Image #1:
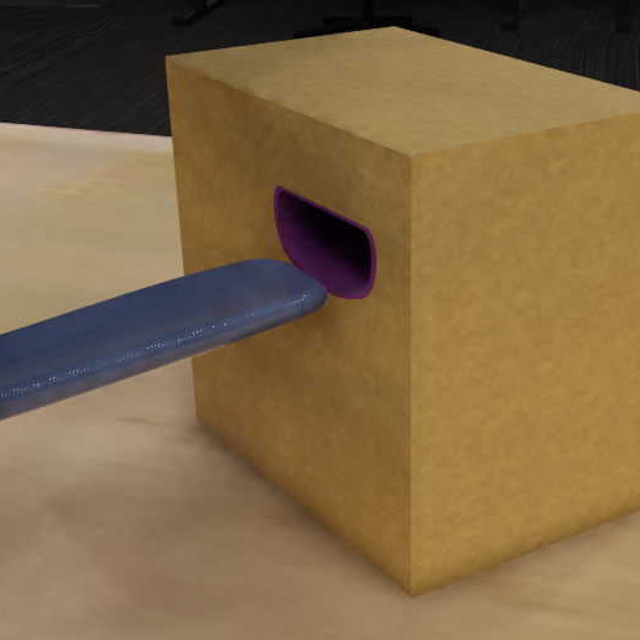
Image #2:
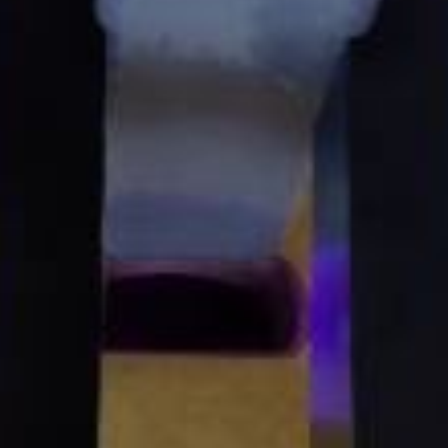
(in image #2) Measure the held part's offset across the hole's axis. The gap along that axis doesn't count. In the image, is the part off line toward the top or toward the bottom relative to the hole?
Toward the top
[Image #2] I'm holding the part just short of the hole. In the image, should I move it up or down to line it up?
down
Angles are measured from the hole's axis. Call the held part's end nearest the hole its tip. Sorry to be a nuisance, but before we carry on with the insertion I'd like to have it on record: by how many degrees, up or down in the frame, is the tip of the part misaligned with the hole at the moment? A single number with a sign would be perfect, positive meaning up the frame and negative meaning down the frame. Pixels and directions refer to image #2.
-5°
